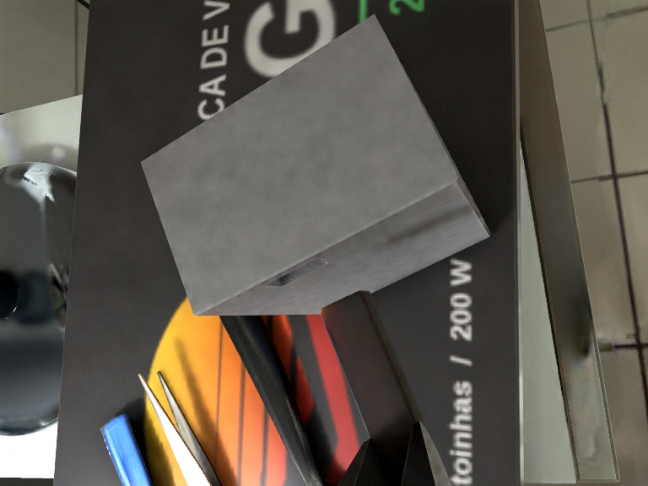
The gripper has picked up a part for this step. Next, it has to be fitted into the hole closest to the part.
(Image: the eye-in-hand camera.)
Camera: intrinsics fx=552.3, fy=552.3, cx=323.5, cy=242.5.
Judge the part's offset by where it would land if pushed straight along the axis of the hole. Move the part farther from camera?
No

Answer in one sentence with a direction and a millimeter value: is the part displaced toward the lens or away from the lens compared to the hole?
It is displaced 2 mm away from the lens.

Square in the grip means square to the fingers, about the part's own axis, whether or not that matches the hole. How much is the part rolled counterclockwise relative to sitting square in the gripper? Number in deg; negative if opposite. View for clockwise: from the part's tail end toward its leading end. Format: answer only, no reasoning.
0.1

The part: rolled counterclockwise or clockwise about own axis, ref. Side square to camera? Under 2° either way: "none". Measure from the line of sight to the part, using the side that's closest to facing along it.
Counterclockwise

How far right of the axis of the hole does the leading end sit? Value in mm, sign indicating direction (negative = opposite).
7

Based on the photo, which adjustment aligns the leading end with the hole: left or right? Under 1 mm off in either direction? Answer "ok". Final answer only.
Left

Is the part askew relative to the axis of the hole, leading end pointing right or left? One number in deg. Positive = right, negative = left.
1.0

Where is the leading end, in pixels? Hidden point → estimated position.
(343, 299)

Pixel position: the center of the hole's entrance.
(297, 273)

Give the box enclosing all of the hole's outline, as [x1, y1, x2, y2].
[265, 259, 329, 286]

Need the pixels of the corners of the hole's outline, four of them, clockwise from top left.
(265, 285), (315, 259), (329, 262), (281, 286)

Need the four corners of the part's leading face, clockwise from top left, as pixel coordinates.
(317, 309), (360, 288), (370, 289), (328, 308)

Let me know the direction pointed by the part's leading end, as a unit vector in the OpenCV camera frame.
[-0.37, -0.90, 0.25]

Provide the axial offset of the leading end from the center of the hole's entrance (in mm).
8

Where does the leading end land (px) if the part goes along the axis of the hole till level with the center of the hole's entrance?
(328, 263)
